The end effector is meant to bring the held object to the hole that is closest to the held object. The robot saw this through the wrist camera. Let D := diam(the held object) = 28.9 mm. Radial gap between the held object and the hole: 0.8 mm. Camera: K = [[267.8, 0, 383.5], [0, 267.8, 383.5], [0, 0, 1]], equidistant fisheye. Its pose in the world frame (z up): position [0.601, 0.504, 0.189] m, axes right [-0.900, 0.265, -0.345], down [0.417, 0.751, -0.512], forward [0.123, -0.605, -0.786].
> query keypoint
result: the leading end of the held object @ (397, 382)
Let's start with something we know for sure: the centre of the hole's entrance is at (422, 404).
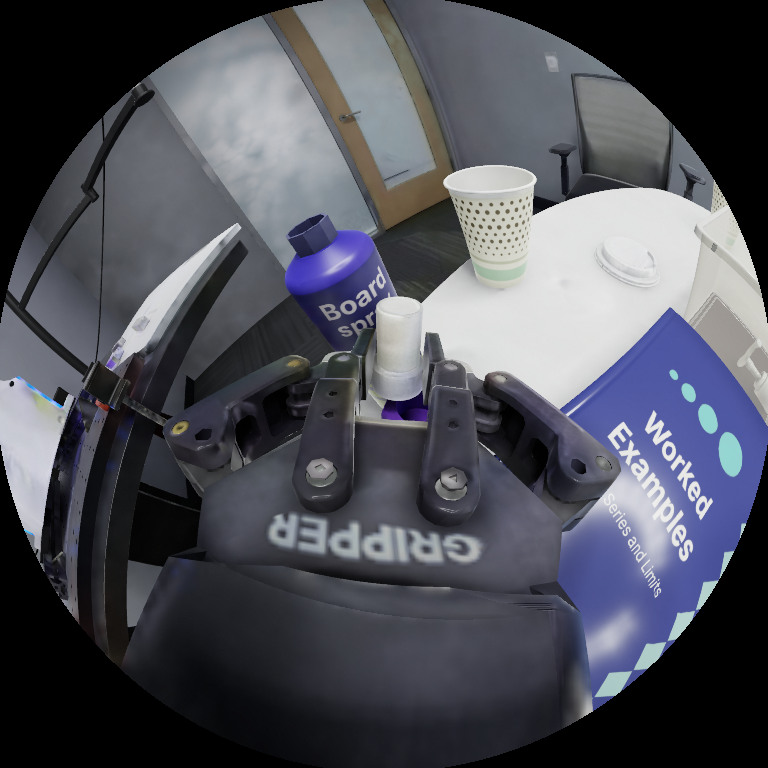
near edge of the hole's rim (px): (421, 427)
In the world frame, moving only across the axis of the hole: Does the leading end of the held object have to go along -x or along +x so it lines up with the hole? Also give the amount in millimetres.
11.1 mm -x
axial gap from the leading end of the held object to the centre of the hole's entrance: 9.8 mm
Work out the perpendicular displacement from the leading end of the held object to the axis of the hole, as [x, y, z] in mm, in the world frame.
[-11.1, 11.6, -3.4]
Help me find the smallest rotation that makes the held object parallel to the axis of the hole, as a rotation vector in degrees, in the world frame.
[-5, 2, -2]
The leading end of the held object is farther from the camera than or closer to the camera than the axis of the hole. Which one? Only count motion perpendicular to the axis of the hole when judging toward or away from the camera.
farther
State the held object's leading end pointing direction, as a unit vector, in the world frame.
[0.39, 0.15, -0.91]
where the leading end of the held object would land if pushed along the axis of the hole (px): (397, 394)
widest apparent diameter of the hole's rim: 53 px
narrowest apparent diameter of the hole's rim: 41 px
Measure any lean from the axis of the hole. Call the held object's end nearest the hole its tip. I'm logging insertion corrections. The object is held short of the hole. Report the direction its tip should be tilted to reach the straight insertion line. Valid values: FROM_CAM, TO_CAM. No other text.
FROM_CAM
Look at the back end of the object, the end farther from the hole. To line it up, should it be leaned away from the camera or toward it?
Toward it
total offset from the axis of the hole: 16.4 mm
